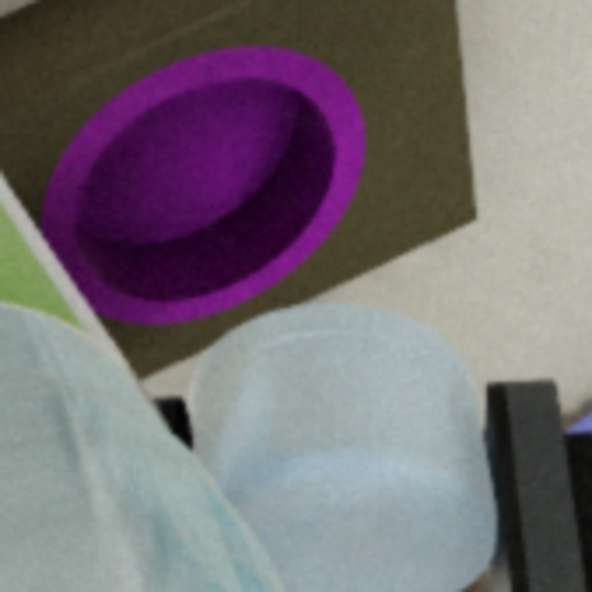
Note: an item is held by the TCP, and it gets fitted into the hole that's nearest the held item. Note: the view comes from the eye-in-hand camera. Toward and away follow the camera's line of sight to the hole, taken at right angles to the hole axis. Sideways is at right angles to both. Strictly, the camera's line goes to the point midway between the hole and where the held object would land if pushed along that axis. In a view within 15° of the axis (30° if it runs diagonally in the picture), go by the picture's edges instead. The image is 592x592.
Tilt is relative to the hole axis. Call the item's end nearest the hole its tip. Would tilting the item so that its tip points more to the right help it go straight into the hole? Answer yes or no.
no
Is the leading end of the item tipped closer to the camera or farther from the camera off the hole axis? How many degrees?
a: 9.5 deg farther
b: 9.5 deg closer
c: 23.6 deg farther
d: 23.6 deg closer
a
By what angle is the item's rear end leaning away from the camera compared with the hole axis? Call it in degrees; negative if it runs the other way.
-9.5
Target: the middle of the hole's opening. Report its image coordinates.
(208, 197)
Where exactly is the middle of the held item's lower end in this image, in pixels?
(331, 400)
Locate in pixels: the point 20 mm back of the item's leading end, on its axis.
(331, 549)
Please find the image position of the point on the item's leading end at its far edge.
(369, 481)
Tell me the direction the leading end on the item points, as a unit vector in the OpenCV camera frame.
[0.04, -0.81, 0.59]
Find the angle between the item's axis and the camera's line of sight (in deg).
50.4 deg
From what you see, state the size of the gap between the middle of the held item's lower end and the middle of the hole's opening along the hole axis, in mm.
37.0 mm
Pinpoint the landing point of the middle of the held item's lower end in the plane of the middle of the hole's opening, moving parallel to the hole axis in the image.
(210, 194)
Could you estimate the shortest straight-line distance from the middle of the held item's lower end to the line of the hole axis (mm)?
0.5 mm
